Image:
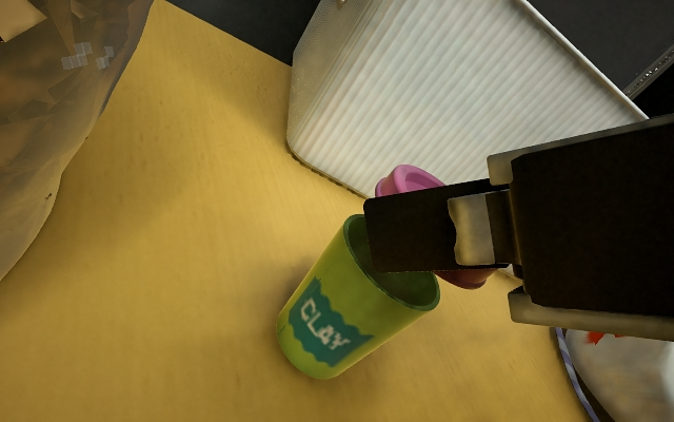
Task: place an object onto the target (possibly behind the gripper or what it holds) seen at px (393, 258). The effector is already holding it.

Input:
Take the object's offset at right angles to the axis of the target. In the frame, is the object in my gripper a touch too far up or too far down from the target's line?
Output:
down
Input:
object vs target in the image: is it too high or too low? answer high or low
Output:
low
